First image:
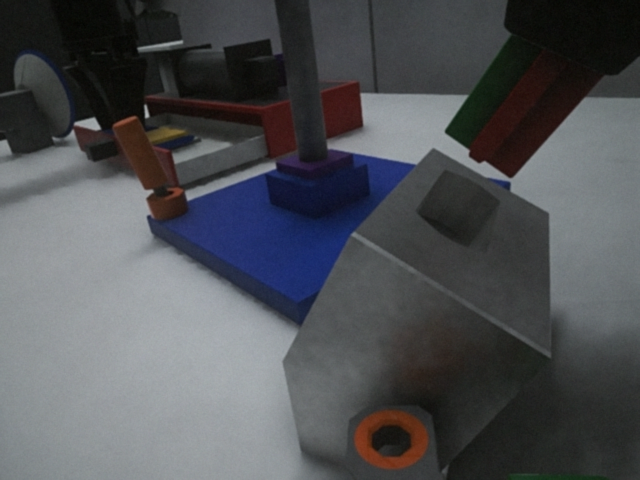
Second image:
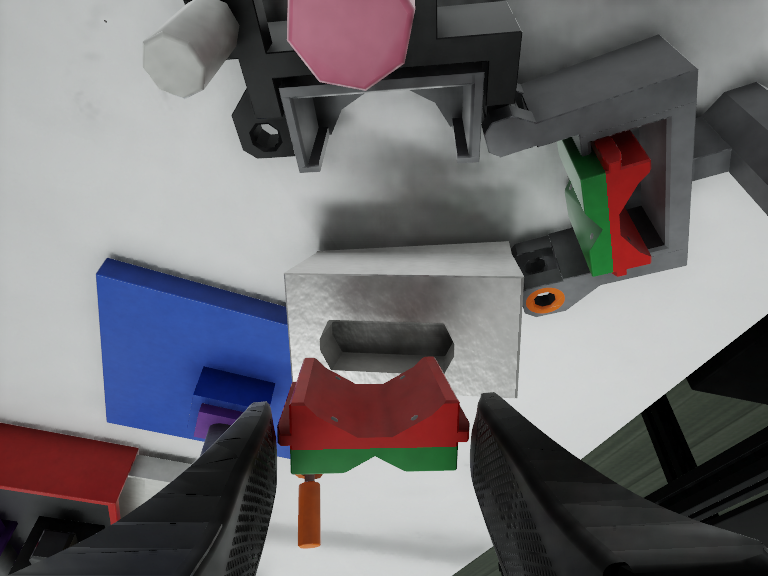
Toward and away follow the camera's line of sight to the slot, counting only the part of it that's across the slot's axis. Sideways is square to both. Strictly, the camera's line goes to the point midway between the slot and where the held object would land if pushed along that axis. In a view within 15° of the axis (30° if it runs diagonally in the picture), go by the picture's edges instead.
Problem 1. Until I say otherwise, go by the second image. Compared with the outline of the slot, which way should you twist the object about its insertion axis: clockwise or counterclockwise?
Twist it counterclockwise.

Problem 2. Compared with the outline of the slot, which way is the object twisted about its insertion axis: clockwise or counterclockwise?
It's twisted clockwise.

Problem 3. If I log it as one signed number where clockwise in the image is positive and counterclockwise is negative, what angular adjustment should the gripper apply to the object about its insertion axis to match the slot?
-2°

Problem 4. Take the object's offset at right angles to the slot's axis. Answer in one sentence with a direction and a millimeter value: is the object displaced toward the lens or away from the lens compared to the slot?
It is displaced 4.0 mm away from the lens.

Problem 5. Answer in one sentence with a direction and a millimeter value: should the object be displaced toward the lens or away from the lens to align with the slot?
It should be displaced 4.0 mm toward the lens.

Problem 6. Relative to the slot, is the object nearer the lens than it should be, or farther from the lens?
Farther

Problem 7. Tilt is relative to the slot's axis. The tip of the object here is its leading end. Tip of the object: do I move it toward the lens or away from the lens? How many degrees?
Toward the lens, 9°

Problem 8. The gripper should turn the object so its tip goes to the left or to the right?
So the tip goes to the right.

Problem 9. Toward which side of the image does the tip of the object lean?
Left

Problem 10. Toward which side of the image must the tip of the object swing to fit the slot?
Right
